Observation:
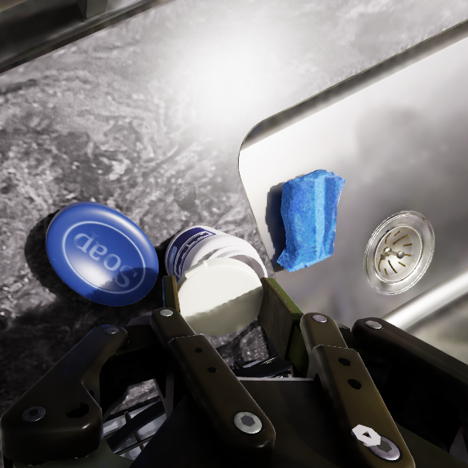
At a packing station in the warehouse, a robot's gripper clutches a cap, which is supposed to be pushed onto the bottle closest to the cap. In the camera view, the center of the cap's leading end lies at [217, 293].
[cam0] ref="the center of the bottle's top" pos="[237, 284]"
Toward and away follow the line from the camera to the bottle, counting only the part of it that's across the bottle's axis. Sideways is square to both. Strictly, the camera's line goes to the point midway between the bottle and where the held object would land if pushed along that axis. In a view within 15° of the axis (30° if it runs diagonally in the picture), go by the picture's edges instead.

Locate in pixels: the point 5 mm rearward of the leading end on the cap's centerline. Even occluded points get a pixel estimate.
[218, 300]
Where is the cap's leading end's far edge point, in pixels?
[246, 314]
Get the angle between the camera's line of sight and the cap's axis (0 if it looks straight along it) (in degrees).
38 deg
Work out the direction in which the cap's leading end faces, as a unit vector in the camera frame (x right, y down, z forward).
[0.01, -0.51, 0.86]
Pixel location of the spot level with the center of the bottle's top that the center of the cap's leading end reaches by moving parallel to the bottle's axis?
[208, 286]
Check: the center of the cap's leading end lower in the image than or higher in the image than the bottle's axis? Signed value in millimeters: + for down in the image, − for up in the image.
+10.0
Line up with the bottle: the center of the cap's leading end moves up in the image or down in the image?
Up
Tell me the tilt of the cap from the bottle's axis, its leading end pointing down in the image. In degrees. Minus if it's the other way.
-22
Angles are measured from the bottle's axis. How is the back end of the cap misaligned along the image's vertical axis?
Tilted down
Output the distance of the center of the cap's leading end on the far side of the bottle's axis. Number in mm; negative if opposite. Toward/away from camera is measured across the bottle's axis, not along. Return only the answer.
-13.9
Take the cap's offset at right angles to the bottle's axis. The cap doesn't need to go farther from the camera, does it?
Yes, it does.
